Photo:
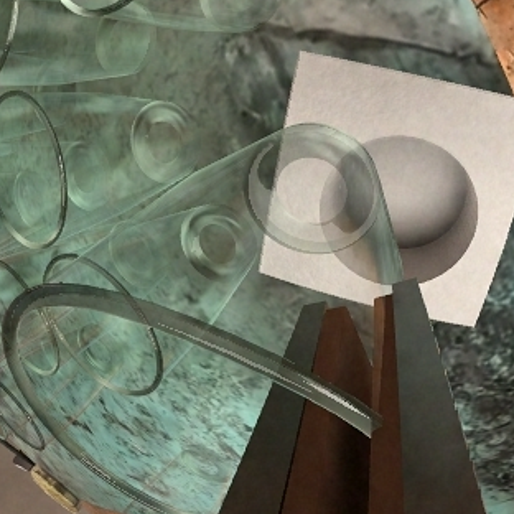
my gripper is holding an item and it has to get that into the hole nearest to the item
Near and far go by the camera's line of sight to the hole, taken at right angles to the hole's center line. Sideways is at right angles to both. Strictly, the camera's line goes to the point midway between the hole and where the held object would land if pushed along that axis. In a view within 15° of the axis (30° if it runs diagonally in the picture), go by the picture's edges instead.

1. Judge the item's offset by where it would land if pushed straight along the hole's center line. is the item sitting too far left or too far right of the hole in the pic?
too far left
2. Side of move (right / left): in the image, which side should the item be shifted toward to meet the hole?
Right
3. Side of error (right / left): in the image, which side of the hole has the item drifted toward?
Left
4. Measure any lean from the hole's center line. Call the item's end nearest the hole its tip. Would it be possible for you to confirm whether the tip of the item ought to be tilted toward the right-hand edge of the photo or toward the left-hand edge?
It ought to be tilted toward the right-hand edge.
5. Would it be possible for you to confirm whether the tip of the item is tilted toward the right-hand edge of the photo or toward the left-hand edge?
It is tilted toward the left-hand edge.
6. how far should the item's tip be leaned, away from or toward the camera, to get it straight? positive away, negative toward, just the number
+5°
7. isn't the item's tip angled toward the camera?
yes
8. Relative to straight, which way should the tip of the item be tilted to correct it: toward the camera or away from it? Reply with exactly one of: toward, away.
away
